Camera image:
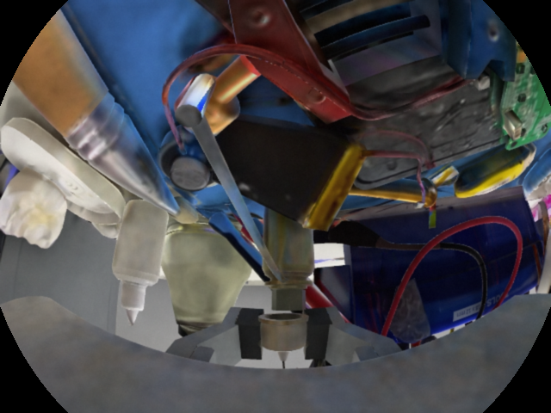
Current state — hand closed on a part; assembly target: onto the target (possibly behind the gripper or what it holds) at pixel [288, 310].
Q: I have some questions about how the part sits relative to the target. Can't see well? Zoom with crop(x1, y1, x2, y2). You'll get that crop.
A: crop(230, 290, 330, 390)
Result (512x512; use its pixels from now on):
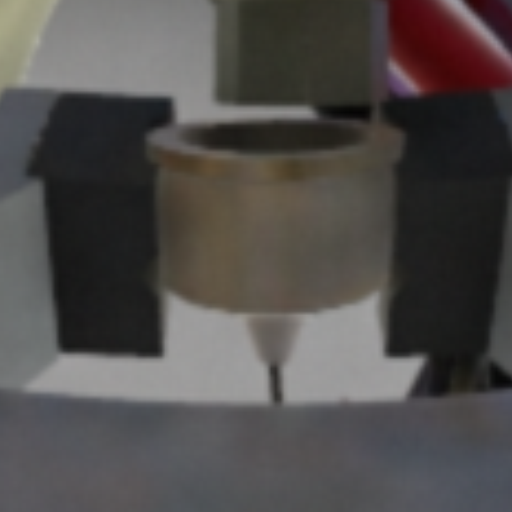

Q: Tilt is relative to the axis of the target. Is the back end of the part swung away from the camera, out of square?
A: Yes

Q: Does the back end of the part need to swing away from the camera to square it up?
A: No

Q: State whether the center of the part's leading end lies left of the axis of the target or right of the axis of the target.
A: Left

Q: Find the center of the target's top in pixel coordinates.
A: [302, 102]

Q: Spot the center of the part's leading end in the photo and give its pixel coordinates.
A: [274, 136]

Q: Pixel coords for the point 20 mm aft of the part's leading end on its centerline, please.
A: [274, 368]

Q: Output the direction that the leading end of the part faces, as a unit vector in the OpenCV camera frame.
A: [0.00, -0.93, 0.37]

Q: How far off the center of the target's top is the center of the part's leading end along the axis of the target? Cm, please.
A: 0.3 cm

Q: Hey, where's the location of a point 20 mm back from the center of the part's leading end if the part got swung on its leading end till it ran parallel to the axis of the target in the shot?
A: [273, 375]

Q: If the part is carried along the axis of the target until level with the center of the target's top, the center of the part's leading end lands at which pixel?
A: [274, 104]
